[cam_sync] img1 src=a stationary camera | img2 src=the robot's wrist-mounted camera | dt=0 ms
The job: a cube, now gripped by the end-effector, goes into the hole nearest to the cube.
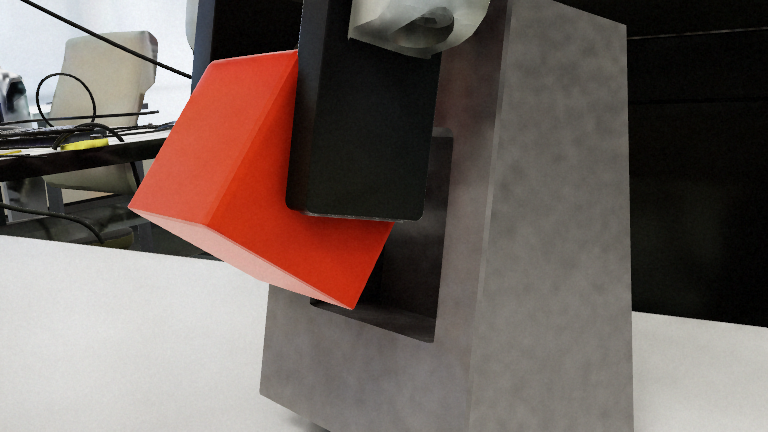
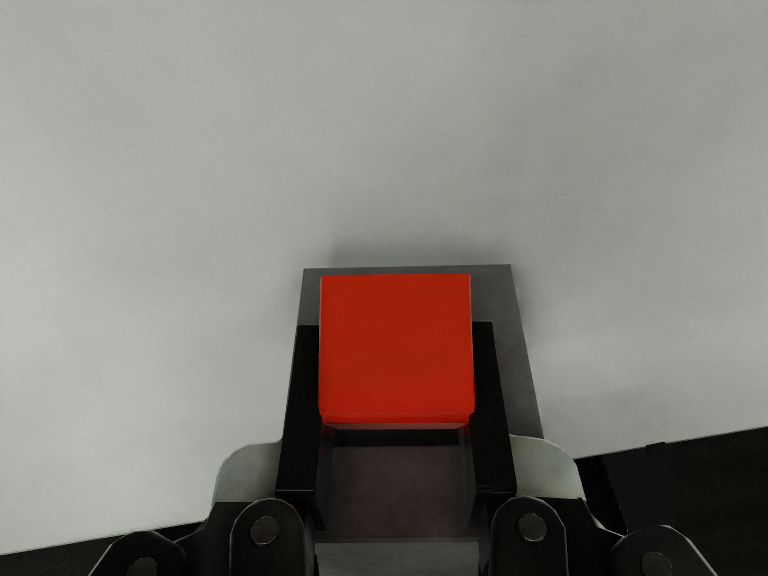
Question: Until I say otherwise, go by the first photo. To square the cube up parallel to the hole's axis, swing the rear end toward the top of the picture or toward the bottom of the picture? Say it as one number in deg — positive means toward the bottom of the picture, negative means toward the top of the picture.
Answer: 25
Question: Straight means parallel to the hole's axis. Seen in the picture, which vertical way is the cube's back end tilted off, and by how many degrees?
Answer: Up, 25°
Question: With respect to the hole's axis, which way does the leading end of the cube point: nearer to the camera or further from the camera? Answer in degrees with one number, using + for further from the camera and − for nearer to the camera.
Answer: 1
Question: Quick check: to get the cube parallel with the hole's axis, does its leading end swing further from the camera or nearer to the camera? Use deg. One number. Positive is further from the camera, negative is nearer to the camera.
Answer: -1
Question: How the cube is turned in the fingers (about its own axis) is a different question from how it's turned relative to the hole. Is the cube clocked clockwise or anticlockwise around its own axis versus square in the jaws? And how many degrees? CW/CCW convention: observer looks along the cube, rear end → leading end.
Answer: 0 deg
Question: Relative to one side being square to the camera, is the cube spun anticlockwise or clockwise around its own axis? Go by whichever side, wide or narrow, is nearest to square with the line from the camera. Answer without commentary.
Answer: Anticlockwise
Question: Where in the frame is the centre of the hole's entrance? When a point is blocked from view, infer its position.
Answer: (375, 225)
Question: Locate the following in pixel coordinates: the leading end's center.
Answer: (341, 219)
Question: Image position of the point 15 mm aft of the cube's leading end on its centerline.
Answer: (276, 176)
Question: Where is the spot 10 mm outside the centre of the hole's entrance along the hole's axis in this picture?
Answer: (329, 222)
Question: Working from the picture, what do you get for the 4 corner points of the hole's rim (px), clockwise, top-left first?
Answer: (326, 125), (455, 127), (433, 345), (309, 304)
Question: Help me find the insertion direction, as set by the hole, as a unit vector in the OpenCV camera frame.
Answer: [0.77, 0.05, 0.63]
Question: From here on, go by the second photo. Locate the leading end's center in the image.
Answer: (396, 367)
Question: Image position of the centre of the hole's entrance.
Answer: (395, 380)
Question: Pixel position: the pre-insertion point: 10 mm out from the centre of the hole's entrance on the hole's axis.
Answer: (394, 358)
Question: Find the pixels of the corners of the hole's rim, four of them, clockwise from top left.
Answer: (328, 326), (461, 323), (474, 445), (318, 447)
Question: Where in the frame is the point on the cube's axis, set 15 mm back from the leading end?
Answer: (396, 357)
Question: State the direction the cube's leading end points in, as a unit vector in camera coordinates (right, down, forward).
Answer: [0.02, 0.27, 0.96]
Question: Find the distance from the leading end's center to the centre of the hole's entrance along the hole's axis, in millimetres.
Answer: 7.2
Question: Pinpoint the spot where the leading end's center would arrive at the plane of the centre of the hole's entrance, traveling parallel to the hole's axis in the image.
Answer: (396, 383)
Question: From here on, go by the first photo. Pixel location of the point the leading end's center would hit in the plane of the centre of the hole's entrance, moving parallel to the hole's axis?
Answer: (374, 221)
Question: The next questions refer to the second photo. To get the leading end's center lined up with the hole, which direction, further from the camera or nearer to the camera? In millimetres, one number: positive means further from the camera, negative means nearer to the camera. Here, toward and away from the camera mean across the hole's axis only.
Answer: 0.6
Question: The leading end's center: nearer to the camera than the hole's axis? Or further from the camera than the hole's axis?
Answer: Nearer
